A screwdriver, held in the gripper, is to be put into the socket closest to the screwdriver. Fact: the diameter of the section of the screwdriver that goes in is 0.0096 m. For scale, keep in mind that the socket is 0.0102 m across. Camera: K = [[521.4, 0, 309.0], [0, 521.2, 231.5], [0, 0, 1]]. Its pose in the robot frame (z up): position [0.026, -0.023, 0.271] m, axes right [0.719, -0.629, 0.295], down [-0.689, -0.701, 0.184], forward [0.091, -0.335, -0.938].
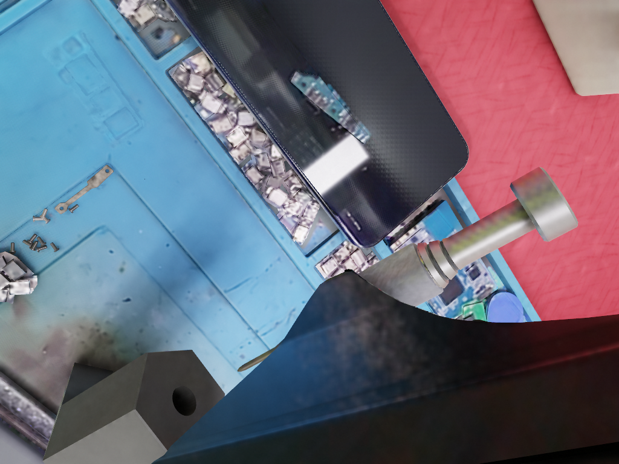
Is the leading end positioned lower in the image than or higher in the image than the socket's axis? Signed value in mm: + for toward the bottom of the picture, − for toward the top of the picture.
-0.3
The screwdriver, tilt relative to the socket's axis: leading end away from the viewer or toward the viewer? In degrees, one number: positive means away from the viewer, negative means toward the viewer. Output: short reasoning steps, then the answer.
If it were straight, the screwdriver would be seen about 52° from end-on
It's seen about 56° from end-on
Its tail end leans 56 - 52 = 4° away from the viewer, so its leading end points toward the viewer
Answer: -4
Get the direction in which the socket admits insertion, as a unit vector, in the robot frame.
[-0.86, 0.00, -0.52]
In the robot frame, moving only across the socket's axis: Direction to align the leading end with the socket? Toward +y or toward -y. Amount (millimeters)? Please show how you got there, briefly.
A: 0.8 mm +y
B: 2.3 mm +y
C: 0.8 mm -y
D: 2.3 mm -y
Move toward the bottom of the picture ≈ 0.3 mm, along [-0.28, -0.85, 0.45]
Move away from the viewer ≈ -4.8 mm, along [0.44, -0.53, -0.72]
y: 0.3 × -0.85 + -4.8 × -0.53 = 2.3 mm
Answer: B
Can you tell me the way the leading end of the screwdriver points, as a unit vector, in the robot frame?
[-0.89, 0.04, -0.46]
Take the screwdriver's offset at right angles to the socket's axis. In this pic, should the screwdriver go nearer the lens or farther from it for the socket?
Nearer
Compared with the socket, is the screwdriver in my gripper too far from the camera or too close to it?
It's too far from the camera.
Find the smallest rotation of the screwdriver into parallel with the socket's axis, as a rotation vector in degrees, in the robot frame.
[-1, -4, 2]
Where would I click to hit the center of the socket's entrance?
(184, 400)
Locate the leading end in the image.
(237, 370)
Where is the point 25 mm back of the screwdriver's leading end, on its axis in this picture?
(298, 337)
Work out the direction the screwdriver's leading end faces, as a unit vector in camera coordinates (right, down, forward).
[-0.80, 0.50, 0.33]
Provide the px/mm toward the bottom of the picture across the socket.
3.0
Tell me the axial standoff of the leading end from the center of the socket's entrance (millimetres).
21.4
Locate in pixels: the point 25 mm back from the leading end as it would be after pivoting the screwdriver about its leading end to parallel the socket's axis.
(296, 339)
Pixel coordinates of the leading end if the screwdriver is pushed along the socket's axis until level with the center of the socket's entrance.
(193, 394)
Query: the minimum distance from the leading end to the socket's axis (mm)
4.8
